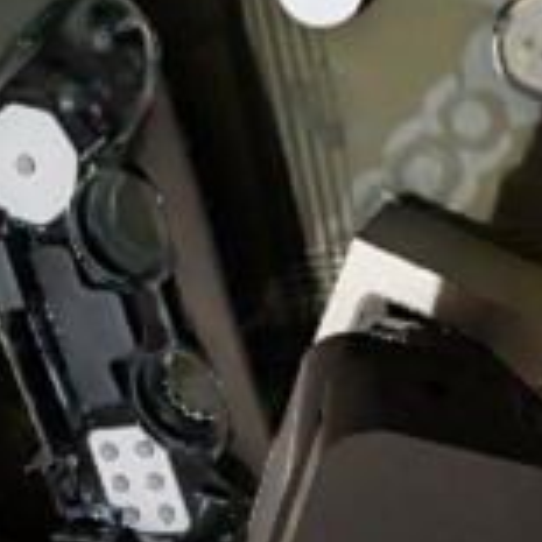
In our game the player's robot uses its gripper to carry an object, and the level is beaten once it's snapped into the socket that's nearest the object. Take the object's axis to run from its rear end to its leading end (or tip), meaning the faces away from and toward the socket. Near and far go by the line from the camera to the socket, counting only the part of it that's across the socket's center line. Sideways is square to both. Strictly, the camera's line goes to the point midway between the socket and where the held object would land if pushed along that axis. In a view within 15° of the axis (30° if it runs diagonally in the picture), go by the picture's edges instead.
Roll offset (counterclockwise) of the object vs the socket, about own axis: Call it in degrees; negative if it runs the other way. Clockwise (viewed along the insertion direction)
14.5

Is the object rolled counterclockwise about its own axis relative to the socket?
yes

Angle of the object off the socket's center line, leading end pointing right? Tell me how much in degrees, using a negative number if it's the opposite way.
0.1

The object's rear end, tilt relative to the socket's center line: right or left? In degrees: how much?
0.1° left

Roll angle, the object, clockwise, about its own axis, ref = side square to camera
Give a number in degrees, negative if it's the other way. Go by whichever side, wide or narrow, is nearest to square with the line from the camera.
-19.4
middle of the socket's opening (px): [405, 342]
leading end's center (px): [412, 346]
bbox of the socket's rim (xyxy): [345, 290, 466, 392]
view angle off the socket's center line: 26.5°
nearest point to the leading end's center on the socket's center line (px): [404, 342]
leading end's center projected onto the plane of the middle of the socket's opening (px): [413, 345]
